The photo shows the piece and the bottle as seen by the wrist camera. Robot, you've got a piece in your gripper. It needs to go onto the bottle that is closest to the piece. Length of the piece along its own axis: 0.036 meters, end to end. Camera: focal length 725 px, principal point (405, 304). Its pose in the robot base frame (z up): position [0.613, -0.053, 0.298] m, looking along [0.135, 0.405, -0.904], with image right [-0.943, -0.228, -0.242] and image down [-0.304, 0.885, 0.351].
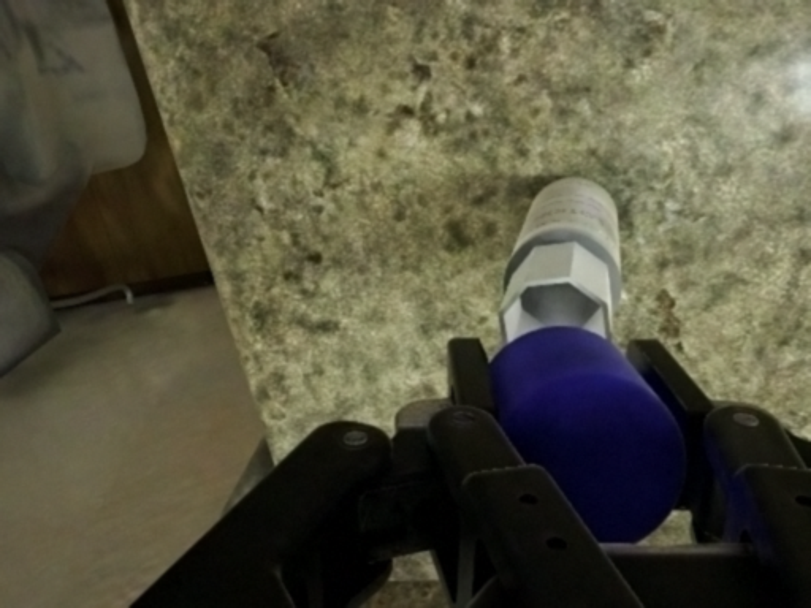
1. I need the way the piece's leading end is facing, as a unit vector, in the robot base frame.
[0.20, 0.17, -0.97]
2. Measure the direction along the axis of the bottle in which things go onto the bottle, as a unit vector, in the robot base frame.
[0.00, 0.00, -1.00]
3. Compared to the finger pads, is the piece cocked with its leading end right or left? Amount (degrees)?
Right, 1°
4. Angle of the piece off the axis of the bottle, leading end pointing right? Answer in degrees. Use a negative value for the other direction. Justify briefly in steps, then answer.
Leading end at (556, 403)
30 mm back along its center line: (588, 466)
If it were straight, that would be at (548, 480)
The difference has a component of 37.9 px right
At about 5.59 px/mm, that's 37.9 / 5.59 = 6.8 mm
Its back end leans asin(6.8 / 30) = 13° that way, so its leading end points left
So: -13
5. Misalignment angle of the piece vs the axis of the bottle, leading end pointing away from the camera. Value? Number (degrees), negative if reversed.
7
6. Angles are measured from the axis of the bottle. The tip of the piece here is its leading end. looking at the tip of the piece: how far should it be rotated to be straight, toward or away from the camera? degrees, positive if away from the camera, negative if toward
-7°
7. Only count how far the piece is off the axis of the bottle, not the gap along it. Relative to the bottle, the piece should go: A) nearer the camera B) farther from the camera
A
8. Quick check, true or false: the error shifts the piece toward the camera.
False
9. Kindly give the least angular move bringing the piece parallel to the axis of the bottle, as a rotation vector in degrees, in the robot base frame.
[-10, 11, 0]
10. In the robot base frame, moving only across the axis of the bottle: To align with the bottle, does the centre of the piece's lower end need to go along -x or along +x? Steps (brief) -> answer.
Move right ≈ -2.9 mm, along [-0.98, -0.19, 0.00]
Move farther from the camera ≈ -3.6 mm, along [-0.19, 0.98, 0.00]
x: -2.9 × -0.98 + -3.6 × -0.19 = 3.5 mm
So: +x
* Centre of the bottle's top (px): (553, 329)
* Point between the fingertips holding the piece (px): (548, 376)
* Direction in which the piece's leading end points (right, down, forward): [0.01, -0.25, 0.97]
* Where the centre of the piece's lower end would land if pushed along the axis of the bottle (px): (563, 343)
